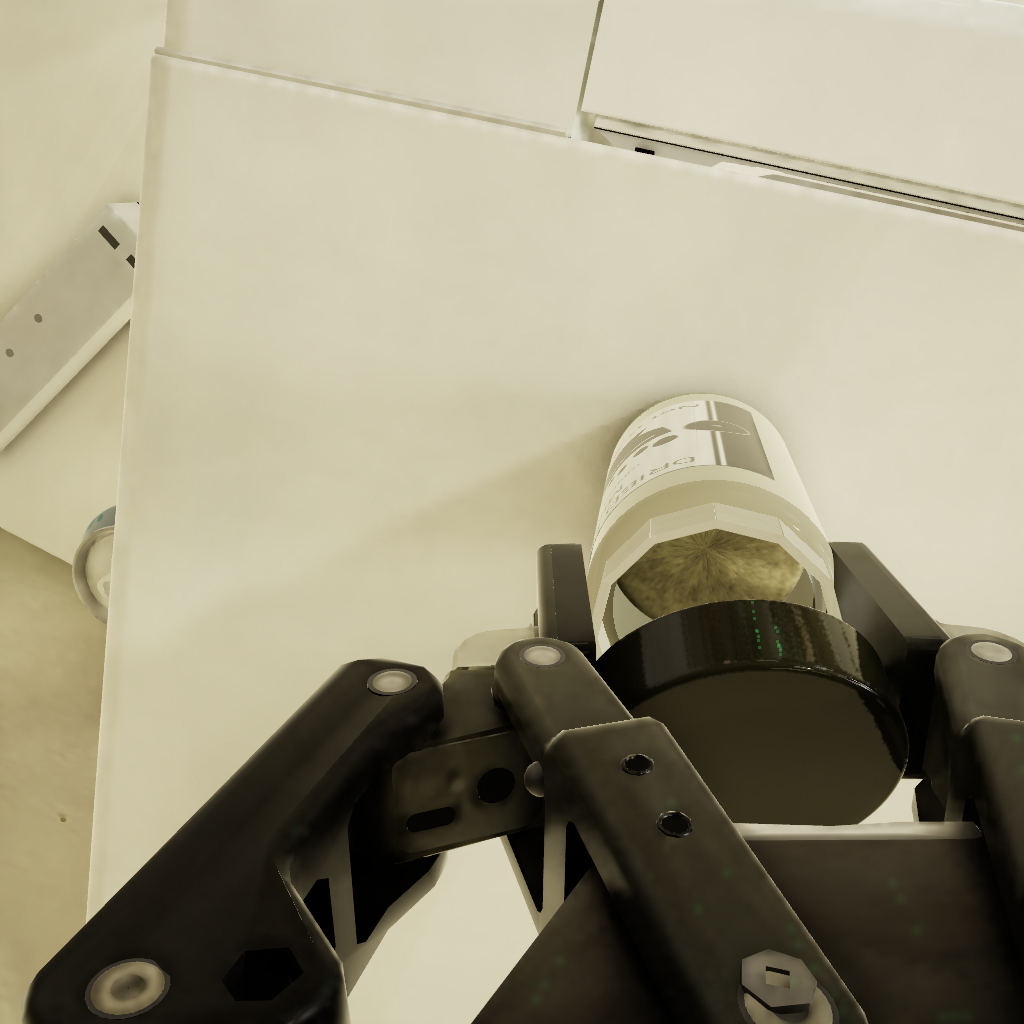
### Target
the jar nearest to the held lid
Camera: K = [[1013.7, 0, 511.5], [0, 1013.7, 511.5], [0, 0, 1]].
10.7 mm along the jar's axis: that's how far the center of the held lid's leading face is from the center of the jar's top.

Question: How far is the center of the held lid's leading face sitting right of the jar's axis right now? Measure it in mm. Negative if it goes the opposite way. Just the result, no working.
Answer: 1
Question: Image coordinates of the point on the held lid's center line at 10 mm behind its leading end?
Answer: (740, 765)
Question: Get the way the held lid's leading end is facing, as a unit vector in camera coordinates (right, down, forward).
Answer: [0.00, -0.64, 0.77]
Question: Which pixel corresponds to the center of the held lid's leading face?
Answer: (728, 708)
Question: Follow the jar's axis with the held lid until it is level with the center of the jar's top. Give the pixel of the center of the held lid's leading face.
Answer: (724, 674)
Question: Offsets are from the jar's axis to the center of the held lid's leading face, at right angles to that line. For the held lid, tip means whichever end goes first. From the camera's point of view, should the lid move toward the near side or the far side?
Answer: Toward the near side.
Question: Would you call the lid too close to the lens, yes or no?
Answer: No
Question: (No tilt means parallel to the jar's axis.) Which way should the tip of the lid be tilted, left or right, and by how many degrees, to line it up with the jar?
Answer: Right, 4 degrees
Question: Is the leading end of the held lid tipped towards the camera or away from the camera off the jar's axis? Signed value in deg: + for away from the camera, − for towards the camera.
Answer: -23
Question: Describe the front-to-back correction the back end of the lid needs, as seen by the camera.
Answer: Leaning toward the camera
